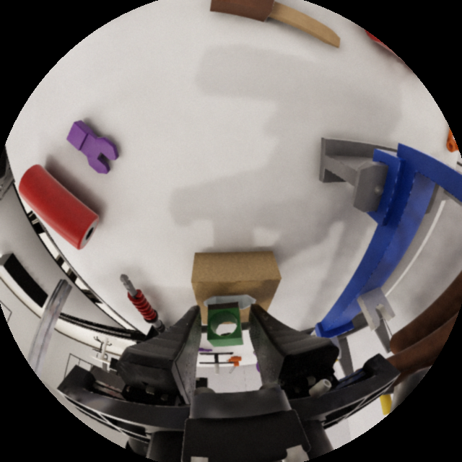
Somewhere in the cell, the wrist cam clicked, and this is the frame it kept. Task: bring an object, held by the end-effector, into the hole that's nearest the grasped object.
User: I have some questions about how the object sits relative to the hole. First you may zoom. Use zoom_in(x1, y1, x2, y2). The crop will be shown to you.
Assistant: zoom_in(160, 230, 280, 350)
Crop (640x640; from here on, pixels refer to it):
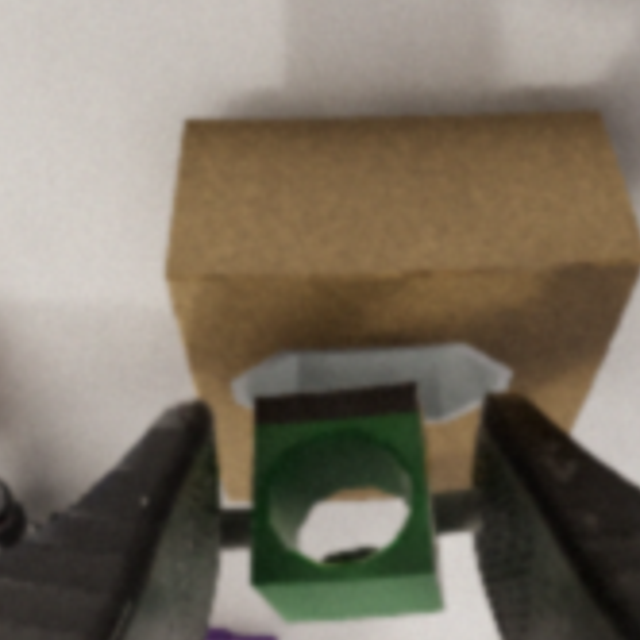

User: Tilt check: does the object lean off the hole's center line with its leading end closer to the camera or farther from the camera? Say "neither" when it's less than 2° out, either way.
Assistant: neither

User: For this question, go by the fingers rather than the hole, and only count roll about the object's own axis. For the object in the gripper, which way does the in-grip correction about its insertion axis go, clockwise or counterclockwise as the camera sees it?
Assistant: clockwise

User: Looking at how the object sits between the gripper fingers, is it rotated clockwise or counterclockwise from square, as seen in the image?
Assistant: Counterclockwise

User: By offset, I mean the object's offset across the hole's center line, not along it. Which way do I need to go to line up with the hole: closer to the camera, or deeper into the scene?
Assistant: Deeper into the scene.

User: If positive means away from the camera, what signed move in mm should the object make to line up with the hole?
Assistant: +2.5 mm

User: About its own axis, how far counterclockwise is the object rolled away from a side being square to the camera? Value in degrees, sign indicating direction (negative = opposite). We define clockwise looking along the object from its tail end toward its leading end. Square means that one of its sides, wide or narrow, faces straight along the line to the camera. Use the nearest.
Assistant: +8

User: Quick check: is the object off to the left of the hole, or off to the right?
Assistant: It's off to the left.

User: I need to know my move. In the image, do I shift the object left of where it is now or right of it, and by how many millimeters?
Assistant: Right of it, 4.0 mm

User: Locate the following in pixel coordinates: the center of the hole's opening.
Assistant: (372, 389)

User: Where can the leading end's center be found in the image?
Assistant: (345, 420)

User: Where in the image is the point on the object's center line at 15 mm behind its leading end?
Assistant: (349, 516)

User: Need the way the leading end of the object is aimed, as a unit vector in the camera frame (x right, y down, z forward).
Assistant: [-0.06, -0.59, 0.80]

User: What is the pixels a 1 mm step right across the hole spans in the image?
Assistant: 6.8

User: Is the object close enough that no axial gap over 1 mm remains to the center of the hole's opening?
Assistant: No

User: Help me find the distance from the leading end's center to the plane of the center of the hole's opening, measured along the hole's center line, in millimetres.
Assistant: 6.2

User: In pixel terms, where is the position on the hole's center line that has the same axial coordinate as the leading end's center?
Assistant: (374, 426)

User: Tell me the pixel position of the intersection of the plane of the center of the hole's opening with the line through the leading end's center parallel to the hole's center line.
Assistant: (344, 383)
